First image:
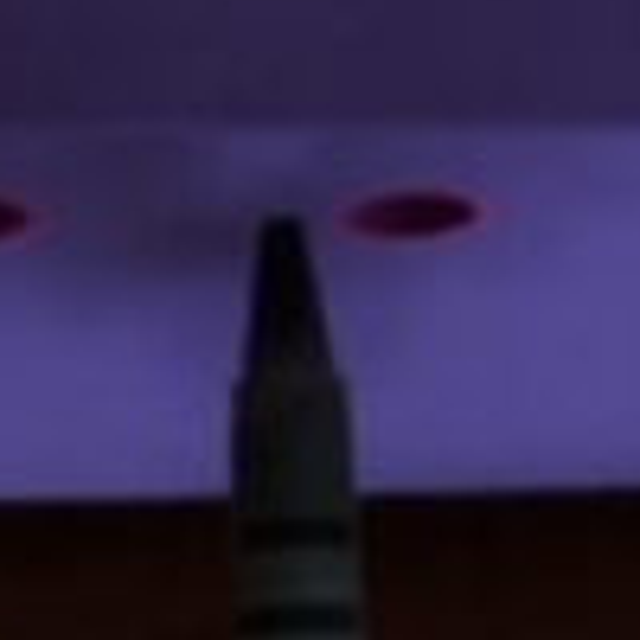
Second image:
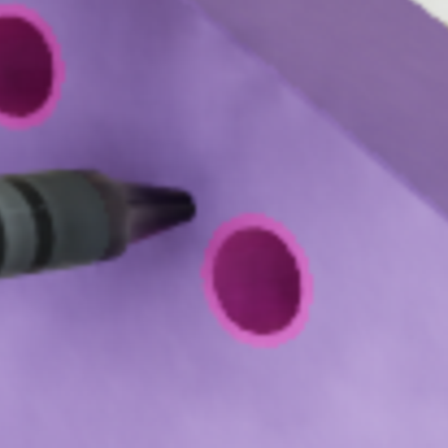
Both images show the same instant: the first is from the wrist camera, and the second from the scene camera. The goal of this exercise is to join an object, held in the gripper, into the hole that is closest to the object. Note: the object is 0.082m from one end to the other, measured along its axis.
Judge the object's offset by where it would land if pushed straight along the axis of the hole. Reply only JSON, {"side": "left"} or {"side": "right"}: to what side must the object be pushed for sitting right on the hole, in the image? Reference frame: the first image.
{"side": "right"}
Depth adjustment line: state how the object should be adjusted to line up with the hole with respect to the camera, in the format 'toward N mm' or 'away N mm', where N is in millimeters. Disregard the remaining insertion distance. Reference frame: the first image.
away 2.6 mm
